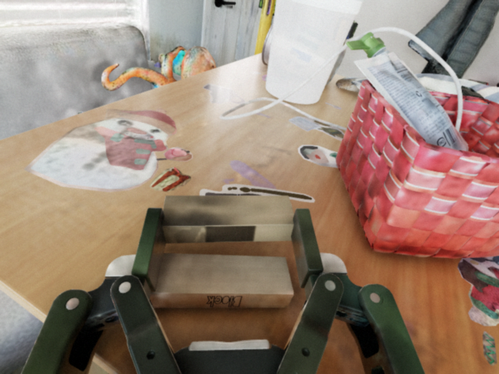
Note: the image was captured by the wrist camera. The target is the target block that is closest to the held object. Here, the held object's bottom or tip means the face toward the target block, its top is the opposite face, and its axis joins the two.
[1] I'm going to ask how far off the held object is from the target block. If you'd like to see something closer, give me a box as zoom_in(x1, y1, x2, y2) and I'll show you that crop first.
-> zoom_in(50, 80, 320, 350)
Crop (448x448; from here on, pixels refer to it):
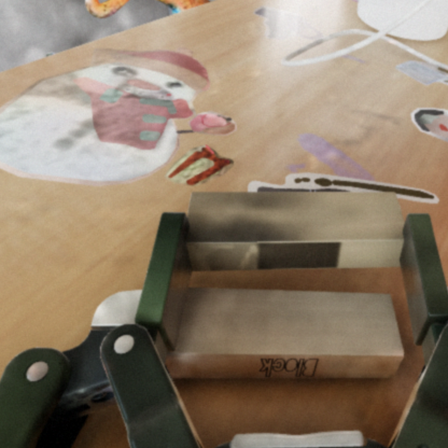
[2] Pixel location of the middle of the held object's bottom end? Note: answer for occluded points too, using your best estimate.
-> (296, 243)
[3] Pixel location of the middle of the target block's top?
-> (288, 320)
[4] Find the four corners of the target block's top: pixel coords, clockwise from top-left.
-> (175, 284), (391, 292), (406, 356), (160, 354)
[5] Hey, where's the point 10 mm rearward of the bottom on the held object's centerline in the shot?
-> (297, 224)
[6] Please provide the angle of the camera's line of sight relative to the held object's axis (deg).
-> 42
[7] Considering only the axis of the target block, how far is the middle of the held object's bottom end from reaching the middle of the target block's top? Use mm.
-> 6.2 mm
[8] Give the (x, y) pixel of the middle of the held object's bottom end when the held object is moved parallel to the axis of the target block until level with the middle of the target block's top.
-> (294, 254)
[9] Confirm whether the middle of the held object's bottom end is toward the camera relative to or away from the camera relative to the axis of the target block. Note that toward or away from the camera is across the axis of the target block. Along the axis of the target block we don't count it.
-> away
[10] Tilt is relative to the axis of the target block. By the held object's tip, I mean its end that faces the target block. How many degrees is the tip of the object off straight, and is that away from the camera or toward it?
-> 2°, away from the camera
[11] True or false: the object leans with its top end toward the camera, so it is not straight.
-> True
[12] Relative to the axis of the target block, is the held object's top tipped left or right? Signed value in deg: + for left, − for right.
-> +5
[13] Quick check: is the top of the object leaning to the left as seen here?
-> Yes.
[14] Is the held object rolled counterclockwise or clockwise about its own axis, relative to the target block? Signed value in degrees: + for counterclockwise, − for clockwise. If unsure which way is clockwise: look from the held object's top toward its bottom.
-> +1
